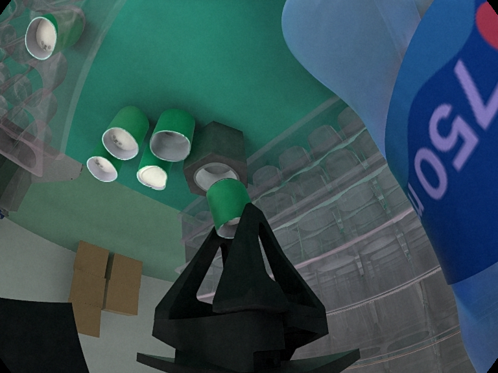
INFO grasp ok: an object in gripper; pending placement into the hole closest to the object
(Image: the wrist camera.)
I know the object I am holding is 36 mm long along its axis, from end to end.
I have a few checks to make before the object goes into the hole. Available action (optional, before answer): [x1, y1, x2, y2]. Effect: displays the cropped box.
[180, 130, 300, 250]
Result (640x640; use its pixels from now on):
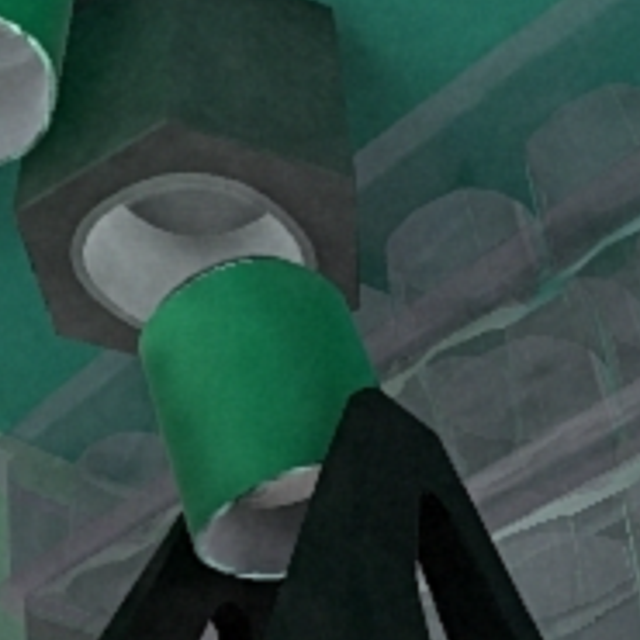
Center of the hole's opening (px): (194, 264)
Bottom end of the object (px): (237, 308)
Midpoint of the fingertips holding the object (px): (308, 468)
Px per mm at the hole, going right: 6.8
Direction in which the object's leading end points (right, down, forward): [-0.33, -0.76, 0.56]
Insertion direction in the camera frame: [-0.10, -0.76, 0.64]
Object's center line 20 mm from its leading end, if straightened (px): (242, 424)
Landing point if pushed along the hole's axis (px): (236, 268)
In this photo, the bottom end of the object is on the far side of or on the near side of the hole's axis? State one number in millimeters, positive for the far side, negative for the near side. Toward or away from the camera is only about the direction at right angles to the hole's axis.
1.0
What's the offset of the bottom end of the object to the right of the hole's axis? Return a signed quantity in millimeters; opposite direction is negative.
6.1
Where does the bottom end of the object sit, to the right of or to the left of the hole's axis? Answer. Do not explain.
Right
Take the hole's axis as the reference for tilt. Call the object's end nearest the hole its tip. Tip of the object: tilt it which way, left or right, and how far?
13.5° to the right
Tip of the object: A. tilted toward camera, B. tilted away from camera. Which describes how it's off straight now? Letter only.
A
